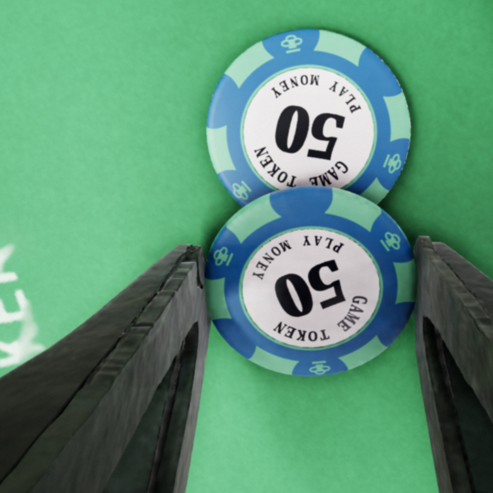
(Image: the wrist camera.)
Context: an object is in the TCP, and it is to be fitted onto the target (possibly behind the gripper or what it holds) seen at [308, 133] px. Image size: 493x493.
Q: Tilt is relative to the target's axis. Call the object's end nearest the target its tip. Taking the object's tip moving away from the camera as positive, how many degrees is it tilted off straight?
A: -8°

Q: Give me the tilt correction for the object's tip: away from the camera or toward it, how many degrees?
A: Away from the camera, 8°

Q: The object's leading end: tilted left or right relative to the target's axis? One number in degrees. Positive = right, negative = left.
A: 0

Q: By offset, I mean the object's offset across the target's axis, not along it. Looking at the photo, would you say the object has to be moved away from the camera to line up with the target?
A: No

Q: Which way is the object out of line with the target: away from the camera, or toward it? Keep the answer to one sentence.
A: It is out of line away from the camera.
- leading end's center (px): (311, 280)
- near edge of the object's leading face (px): (309, 183)
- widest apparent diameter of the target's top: 206 px
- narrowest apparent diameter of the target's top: 201 px
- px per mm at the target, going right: 5.2

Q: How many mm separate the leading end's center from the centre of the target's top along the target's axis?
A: Can't tell exactly when looking along the axis: about 0 to 9 mm. A side view would help.
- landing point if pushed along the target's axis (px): (310, 266)
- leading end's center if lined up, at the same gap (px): (308, 139)
